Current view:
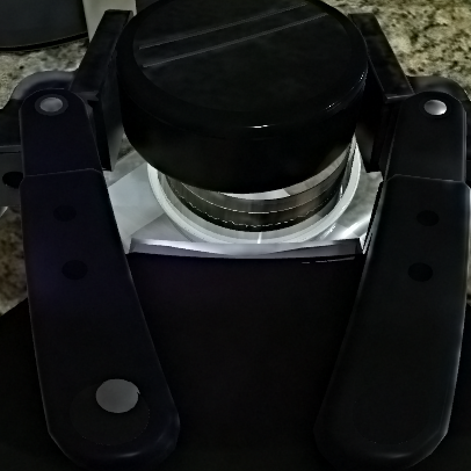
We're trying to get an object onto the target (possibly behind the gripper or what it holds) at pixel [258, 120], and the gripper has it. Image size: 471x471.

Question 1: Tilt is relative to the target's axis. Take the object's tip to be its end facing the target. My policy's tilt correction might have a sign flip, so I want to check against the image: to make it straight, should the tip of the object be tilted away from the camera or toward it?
The tip should be tilted away from the camera.
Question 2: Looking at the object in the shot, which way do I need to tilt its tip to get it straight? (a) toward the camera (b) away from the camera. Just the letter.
b
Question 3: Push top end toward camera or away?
toward
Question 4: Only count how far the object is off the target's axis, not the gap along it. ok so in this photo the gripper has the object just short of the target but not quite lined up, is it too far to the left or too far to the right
too far to the left
